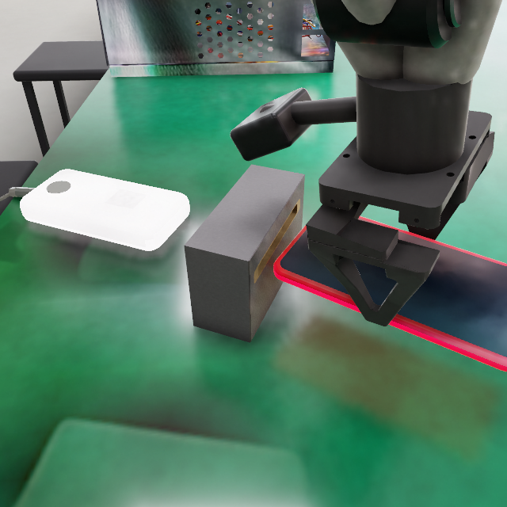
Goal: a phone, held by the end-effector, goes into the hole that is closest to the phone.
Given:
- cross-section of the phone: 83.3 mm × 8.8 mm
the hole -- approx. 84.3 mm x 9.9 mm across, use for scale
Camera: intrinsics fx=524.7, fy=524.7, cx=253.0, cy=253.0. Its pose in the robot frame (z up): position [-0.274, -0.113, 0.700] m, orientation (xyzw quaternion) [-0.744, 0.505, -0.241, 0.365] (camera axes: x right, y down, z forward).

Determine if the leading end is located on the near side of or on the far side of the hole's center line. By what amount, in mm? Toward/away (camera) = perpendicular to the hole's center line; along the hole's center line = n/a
Hard to tell from this view: probably between 1.0 mm to the far side and 14.0 mm to the far side. A closer look or another angle would help.
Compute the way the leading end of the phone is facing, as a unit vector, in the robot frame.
[0.18, 0.98, 0.01]
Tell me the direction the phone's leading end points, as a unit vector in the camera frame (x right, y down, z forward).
[-0.84, -0.33, 0.42]
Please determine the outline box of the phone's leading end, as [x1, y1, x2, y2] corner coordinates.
[271, 206, 319, 272]
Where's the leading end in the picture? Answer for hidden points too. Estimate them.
(297, 237)
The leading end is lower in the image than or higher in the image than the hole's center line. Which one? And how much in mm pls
higher, 2.6 mm
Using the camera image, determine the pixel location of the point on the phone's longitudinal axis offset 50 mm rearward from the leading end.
(359, 260)
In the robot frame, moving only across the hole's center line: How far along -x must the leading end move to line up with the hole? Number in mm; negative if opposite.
+6.6
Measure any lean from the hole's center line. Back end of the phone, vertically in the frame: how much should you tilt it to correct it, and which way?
7°, up
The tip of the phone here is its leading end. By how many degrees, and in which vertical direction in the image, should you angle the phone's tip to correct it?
7° down
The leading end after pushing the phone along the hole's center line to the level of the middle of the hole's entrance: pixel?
(282, 234)
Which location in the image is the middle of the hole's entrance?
(279, 237)
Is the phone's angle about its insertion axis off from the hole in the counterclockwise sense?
Yes.
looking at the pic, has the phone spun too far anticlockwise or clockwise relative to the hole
anticlockwise
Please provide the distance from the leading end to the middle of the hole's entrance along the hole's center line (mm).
11.7 mm
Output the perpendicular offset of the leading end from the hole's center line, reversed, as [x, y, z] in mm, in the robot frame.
[-6.6, 0.0, 1.8]
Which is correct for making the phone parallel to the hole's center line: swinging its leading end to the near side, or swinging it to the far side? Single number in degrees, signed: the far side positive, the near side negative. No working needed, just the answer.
-8
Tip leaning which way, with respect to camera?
Away from the camera.
